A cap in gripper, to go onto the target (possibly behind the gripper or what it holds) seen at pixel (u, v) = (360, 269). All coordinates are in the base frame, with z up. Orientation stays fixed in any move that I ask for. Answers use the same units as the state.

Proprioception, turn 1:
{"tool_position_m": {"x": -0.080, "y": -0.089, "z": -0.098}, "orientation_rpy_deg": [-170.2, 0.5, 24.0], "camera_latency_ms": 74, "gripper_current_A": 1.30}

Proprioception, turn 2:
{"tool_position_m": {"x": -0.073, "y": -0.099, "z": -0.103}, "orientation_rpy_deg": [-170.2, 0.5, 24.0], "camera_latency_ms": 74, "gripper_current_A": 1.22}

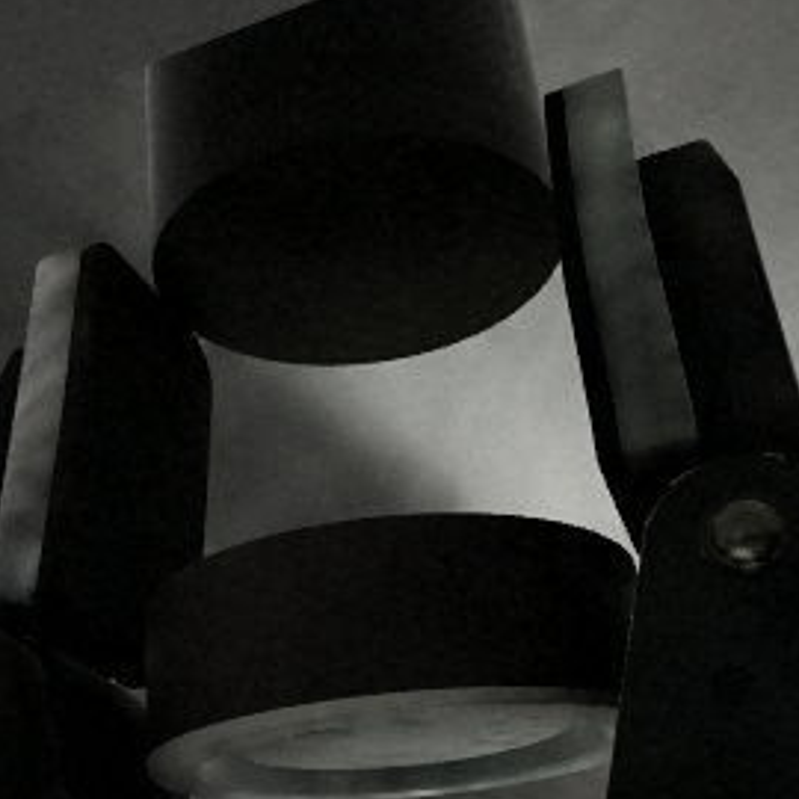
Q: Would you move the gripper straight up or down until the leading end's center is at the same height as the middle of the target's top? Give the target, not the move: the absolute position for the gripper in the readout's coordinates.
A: {"x": -0.073, "y": -0.099, "z": -0.138}
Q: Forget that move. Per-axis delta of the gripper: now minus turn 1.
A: {"x": 0.007, "y": -0.010, "z": -0.005}
